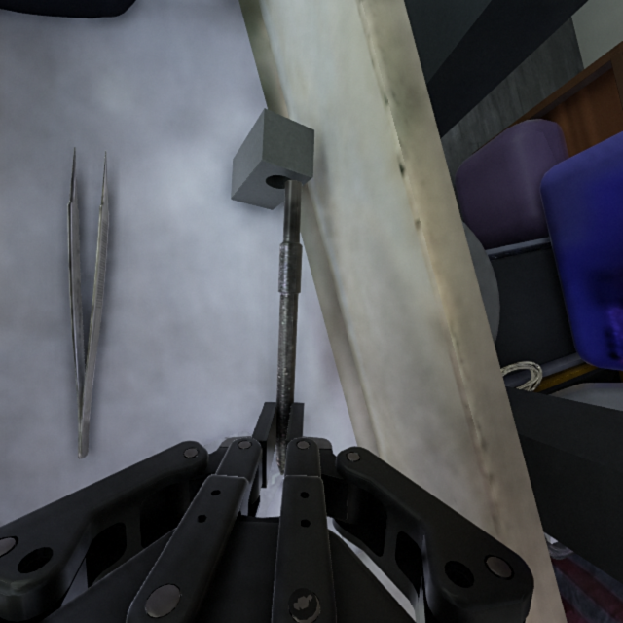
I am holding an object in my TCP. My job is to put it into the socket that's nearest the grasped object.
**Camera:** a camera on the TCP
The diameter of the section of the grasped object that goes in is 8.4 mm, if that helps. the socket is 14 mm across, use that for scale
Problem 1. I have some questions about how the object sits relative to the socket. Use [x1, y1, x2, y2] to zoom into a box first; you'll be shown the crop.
[240, 140, 370, 270]
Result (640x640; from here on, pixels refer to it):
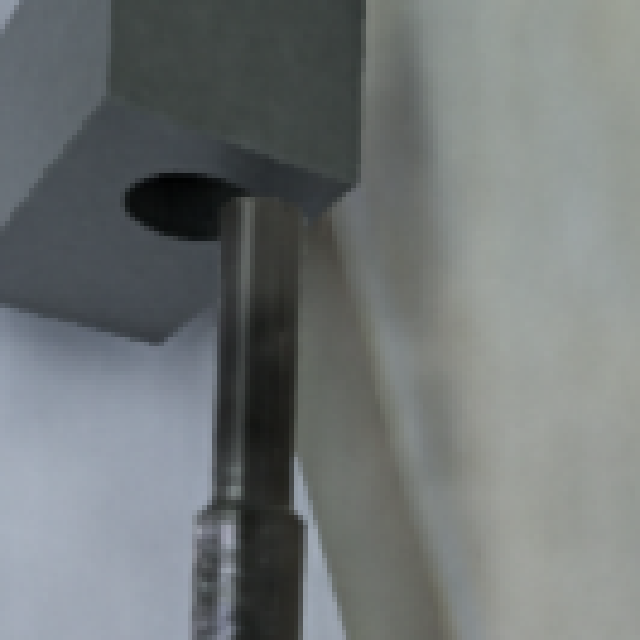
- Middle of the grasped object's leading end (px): (263, 211)
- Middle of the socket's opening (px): (192, 208)
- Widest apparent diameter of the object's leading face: 85 px
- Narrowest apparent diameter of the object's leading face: 29 px
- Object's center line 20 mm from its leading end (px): (254, 416)
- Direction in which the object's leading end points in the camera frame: [0.05, -1.00, -0.08]
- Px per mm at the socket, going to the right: 9.8
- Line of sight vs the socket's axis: 63°
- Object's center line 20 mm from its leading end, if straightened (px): (255, 408)
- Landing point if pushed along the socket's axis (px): (264, 182)

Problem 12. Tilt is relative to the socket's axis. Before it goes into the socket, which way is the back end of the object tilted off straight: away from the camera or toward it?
The back end is tilted 8° away from the camera.

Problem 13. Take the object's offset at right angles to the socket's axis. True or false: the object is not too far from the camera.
True

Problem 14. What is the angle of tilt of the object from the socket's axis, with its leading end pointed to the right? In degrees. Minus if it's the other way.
0
